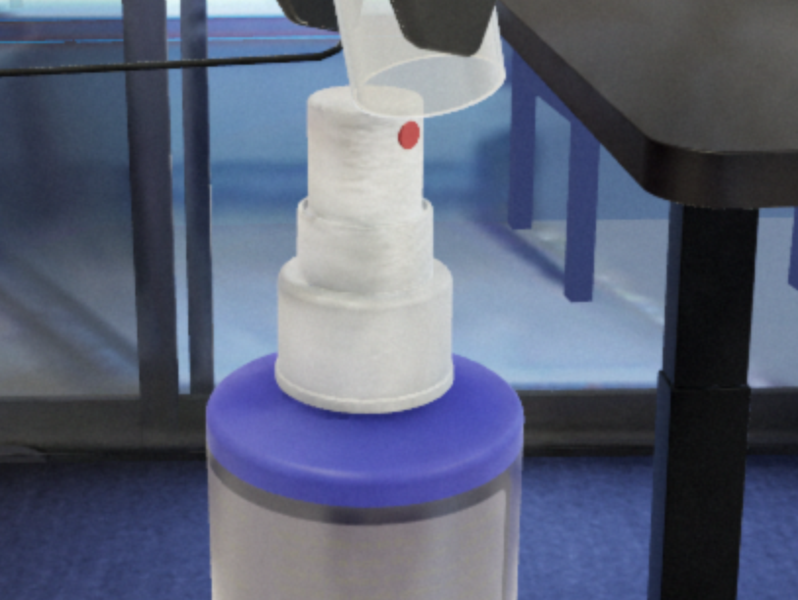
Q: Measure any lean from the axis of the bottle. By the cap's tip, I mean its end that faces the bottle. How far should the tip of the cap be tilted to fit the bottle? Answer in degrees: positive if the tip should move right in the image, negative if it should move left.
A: -10°
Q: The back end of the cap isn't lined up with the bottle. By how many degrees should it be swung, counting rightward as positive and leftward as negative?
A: +10°
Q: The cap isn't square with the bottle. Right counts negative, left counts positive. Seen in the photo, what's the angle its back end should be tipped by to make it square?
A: -10°
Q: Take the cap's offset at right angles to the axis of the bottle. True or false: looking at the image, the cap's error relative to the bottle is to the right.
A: True
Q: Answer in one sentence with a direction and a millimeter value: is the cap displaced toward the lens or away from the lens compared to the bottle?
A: It is displaced 5.7 mm toward the lens.
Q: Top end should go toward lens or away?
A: away
